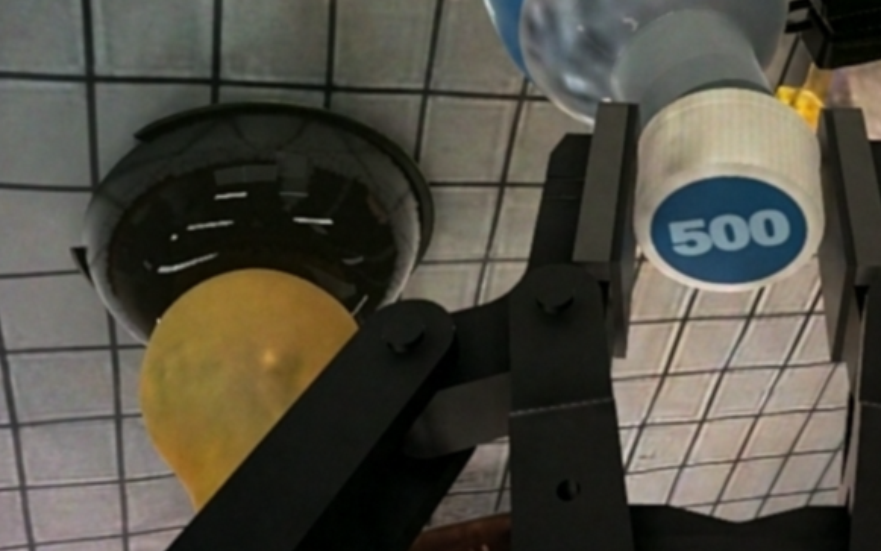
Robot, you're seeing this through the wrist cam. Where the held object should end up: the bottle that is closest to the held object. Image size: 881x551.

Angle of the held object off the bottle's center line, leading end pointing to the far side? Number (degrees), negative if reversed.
7

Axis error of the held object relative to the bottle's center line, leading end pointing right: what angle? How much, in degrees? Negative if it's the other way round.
17

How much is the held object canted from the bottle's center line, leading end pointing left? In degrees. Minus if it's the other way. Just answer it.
-17

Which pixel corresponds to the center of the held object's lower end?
(728, 159)

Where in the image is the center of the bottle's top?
(715, 136)

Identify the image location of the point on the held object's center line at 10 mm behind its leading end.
(728, 201)

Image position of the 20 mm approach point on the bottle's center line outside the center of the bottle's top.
(754, 215)

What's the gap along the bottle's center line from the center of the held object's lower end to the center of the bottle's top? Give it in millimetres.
6.3 mm

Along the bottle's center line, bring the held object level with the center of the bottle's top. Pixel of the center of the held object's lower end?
(717, 136)

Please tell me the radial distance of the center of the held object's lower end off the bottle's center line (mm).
0.3
